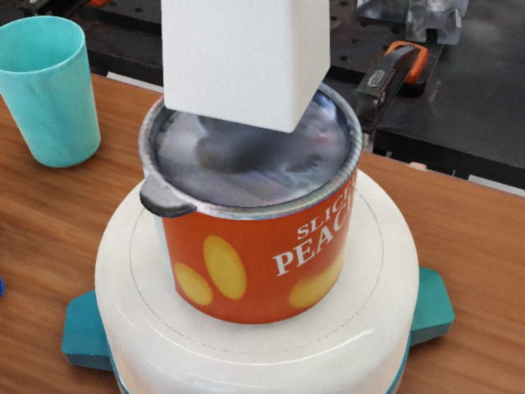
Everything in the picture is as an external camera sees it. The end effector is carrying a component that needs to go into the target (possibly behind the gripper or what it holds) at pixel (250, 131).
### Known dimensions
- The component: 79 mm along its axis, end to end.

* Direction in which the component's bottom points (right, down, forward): [0.01, 0.76, 0.65]
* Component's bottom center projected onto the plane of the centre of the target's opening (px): (251, 130)
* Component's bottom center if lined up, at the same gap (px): (249, 89)

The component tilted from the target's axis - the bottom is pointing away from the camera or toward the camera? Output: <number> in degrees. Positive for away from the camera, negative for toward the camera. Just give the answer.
-7
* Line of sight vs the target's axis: 49 deg
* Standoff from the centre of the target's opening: 15.2 mm

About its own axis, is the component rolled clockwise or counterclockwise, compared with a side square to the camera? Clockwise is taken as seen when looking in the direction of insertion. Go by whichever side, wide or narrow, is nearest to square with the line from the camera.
Clockwise
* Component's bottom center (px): (250, 88)

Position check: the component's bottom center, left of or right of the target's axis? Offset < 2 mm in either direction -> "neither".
neither

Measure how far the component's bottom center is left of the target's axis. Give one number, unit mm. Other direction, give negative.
-0.4
